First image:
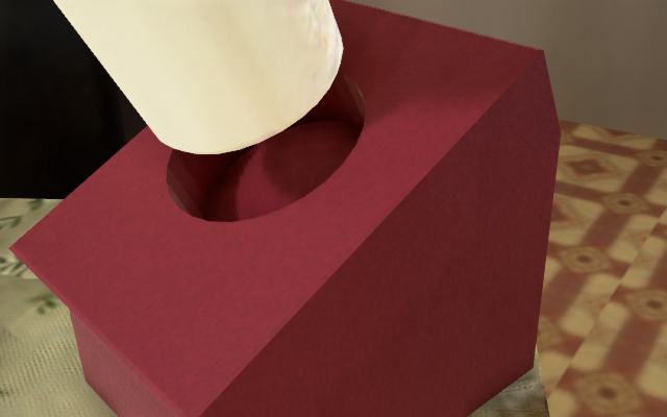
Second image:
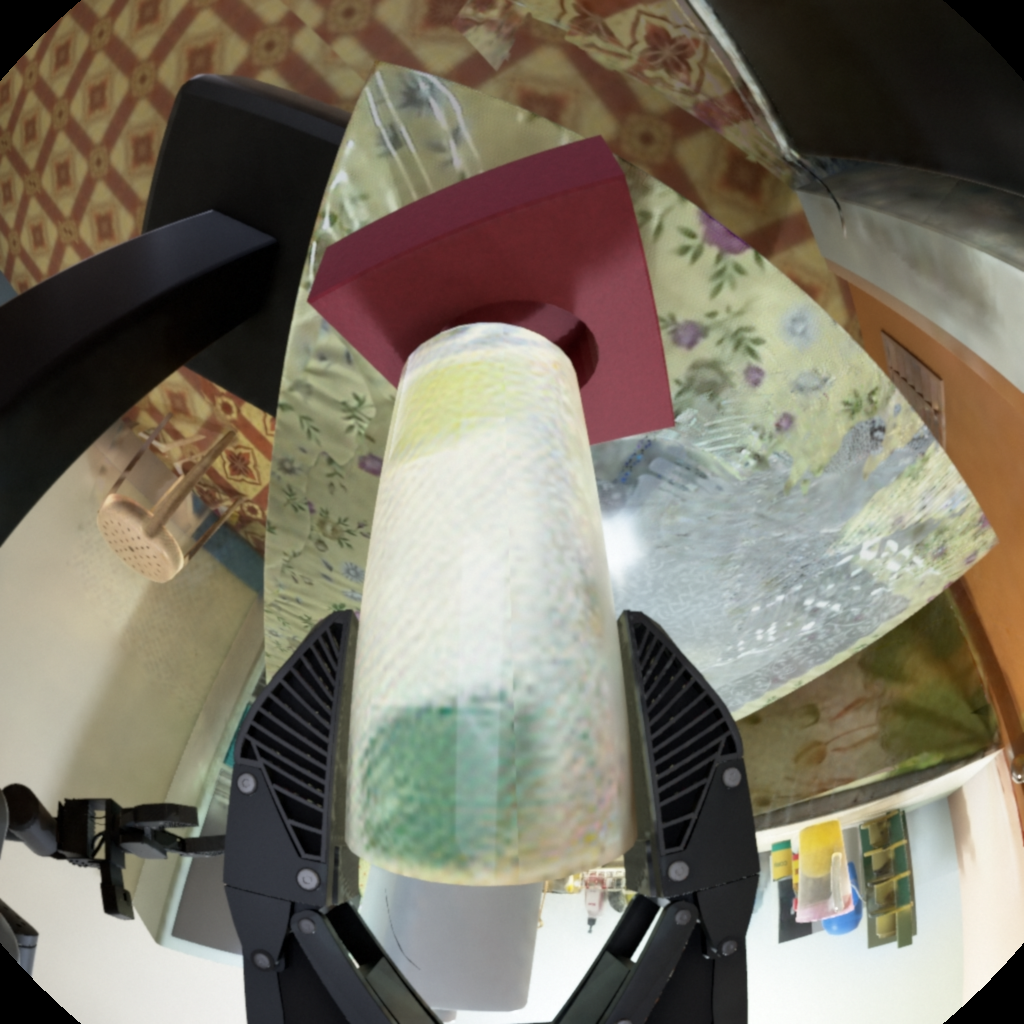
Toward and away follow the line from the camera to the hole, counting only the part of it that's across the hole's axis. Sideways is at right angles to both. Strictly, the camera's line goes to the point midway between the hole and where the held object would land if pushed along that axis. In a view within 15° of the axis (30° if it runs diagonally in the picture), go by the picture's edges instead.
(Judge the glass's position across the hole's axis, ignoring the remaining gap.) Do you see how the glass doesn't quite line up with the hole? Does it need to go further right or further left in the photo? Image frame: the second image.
It needs to go further right.
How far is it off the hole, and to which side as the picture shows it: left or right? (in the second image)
9 mm to the left
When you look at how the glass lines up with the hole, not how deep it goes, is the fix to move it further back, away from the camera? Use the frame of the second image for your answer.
Yes
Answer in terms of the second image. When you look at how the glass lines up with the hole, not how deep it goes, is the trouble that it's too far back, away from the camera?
No
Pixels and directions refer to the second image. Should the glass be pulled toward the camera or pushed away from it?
pushed
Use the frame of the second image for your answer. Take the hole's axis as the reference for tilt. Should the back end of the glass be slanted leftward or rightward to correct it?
It should be slanted rightward.
